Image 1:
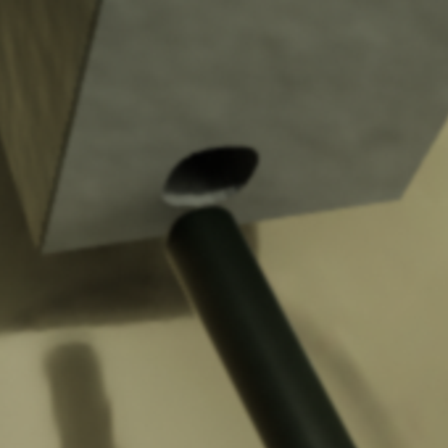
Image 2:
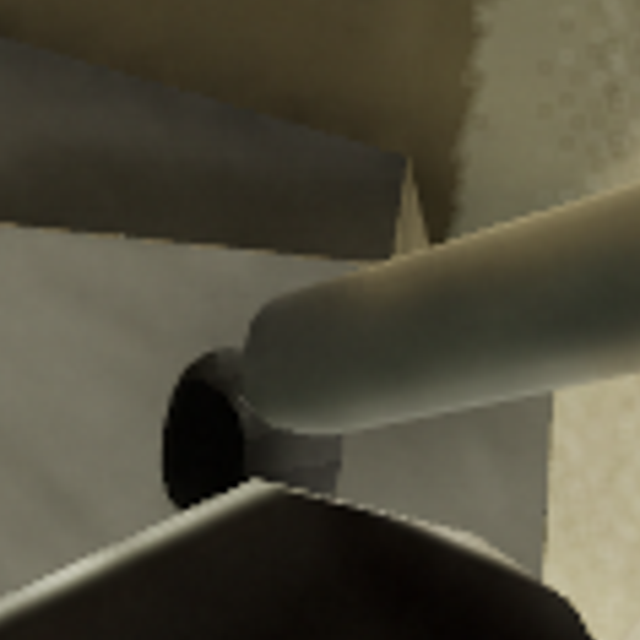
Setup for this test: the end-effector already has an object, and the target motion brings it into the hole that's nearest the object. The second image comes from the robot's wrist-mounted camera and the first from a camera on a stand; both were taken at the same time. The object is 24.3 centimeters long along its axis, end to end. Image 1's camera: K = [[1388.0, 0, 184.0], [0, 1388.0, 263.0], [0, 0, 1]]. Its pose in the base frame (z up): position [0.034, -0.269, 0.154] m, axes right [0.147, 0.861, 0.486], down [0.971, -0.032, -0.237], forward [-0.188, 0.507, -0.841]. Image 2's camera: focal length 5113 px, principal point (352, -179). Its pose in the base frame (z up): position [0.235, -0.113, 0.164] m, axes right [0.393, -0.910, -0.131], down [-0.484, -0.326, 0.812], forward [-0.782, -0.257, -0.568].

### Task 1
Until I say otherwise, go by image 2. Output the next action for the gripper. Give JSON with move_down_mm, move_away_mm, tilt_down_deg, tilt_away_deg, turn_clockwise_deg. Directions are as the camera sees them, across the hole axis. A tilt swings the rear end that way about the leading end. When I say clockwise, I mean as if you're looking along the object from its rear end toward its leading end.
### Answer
{"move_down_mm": 3.7, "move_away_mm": -2.9, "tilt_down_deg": 0, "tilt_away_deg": 6, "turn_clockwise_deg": 0}
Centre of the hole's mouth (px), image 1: (210, 176)
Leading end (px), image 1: (193, 222)
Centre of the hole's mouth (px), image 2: (253, 444)
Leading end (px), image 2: (305, 365)
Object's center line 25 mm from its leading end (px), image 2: (414, 337)
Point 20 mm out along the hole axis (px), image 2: (372, 423)
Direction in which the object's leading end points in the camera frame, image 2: [-0.23, 0.16, 0.96]
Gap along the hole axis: 2.7 mm
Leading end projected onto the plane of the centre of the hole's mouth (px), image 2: (290, 368)
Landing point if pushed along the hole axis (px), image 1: (185, 202)
